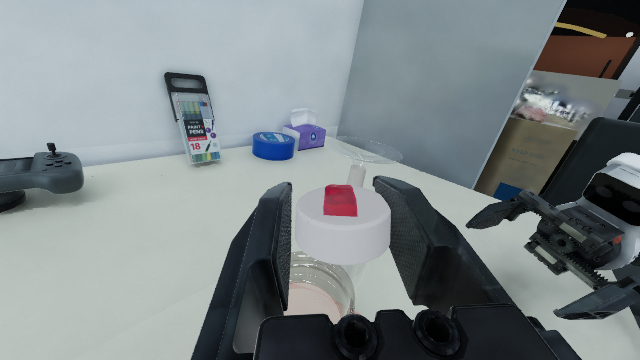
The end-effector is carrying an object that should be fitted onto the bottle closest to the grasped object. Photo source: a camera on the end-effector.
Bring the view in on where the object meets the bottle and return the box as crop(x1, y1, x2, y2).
crop(160, 130, 390, 360)
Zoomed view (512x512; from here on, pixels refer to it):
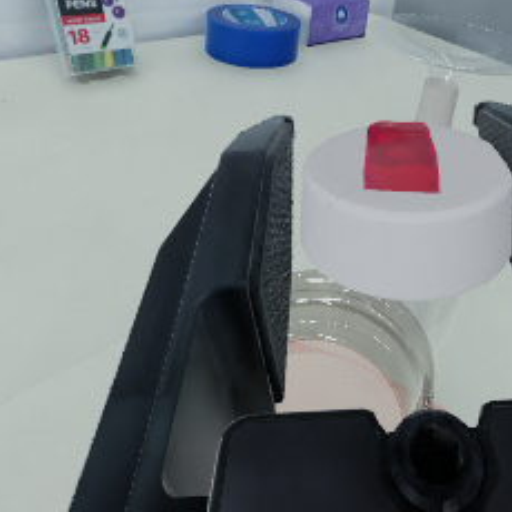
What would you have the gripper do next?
Tilt the object's top 11° to the right and 3° toward the viewer, pivoting on its bottom. Shift the object 9 mm to the left and 22 mm toward the viewer. Then push it straight on.
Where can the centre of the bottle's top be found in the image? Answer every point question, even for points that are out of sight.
(328, 345)
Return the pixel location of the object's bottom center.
(405, 228)
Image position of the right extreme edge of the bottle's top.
(436, 374)
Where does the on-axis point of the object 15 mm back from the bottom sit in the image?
(406, 158)
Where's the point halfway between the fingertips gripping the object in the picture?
(395, 115)
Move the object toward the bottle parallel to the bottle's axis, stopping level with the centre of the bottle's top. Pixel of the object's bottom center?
(396, 267)
